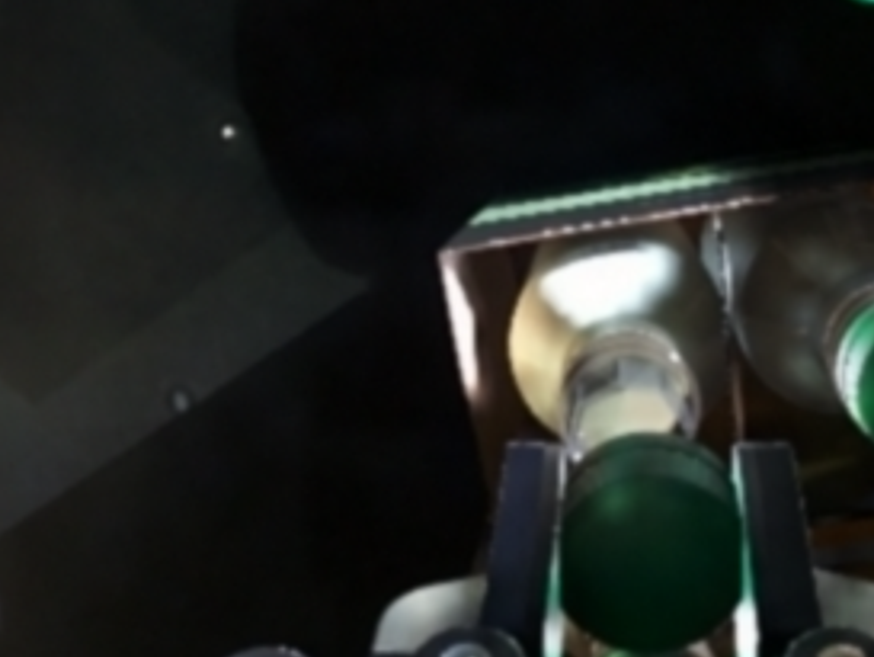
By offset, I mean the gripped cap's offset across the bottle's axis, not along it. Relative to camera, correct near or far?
Near
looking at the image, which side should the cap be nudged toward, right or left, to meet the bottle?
left
